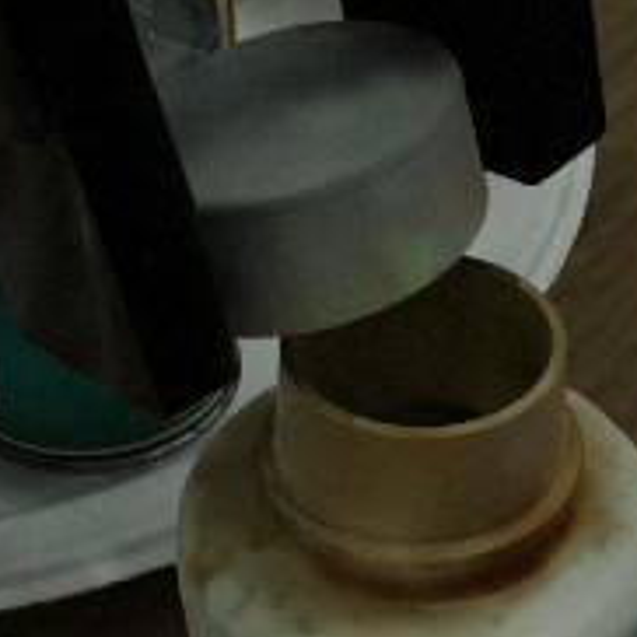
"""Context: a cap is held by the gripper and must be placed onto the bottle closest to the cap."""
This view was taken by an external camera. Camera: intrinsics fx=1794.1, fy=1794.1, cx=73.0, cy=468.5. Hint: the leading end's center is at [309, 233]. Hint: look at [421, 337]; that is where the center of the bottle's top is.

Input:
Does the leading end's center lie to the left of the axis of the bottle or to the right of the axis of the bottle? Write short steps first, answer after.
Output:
Leading end at [309, 233], bottle at [421, 337]
Gap along the axis ≈ 7.5 mm
Pushed straight on, it lands at [310, 307]
Its miss has a component of 110.3 px to the left
Scale that way ≈ 12.69 px/mm
Offset = 110.3 / 12.69 = 8.7 mm
Answer: Left

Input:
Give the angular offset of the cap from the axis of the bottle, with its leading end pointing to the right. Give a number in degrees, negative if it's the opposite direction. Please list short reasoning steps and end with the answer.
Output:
Leading end at [309, 233]
10 mm back along its center line: [281, 123]
If it were straight, that would be at [306, 126]
The difference has a component of 25.4 px to the left
At about 13.54 px/mm, that's 25.4 / 13.54 = 1.9 mm
Its top leans asin(1.9 / 10) = 11° that way, so its leading end points to the right
Answer: 11

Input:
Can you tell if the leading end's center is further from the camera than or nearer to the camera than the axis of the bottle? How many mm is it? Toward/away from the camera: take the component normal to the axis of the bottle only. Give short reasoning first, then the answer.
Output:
Leading end at [309, 233], bottle at [421, 337]
Gap along the axis ≈ 7.5 mm
Pushed straight on, it lands at [310, 307]
Its miss has a component of 31.0 px further from the camera
Scale that way ≈ 8.21 px/mm
Offset = 31.0 / 8.21 = 3.8 mm
Answer: Further, 3.8 mm

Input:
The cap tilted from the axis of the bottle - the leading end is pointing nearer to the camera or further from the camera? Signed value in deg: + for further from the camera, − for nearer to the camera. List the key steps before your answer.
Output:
If it were straight, the cap would be seen about 52° from end-on
It's seen about 57° from end-on
Its top leans 57 - 52 = 5° further from the camera, so its leading end points nearer to the camera
Answer: -5
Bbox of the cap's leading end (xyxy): [138, 135, 490, 345]
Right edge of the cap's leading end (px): [490, 201]
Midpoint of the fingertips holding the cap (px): [314, 254]
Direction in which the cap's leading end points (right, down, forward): [0.29, 0.74, 0.61]
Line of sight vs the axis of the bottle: 49°
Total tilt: 12°
